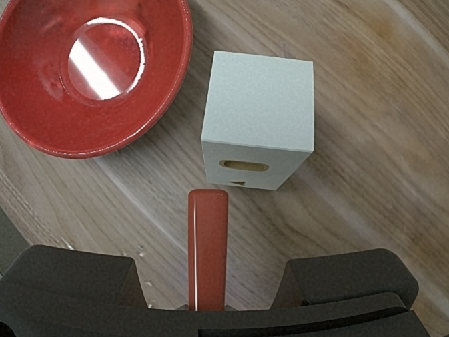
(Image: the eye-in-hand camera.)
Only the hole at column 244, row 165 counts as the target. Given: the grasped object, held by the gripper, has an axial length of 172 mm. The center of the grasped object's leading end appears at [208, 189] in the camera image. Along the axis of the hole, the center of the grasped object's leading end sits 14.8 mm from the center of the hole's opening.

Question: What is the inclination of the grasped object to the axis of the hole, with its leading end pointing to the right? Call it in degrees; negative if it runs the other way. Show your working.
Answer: Leading end at [208, 189]
50 mm back along its center line: [206, 289]
If it were straight, that would be at [194, 287]
The difference has a component of 12.9 px to the right
At about 2.12 px/mm, that's 12.9 / 2.12 = 6.1 mm
Its tail end leans asin(6.1 / 50) = 7° that way, so its leading end points to the left
So: -7

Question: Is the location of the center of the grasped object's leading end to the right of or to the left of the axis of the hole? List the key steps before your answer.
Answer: Leading end at [208, 189], hole at [244, 165]
Gap along the axis ≈ 14.8 mm
Pushed straight in, it lands at [212, 161]
Its miss has a component of 31.9 px to the left
Scale that way ≈ 1.94 px/mm
Offset = 31.9 / 1.94 = 16.4 mm
So: Left
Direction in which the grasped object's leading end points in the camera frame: [0.02, -0.87, 0.49]
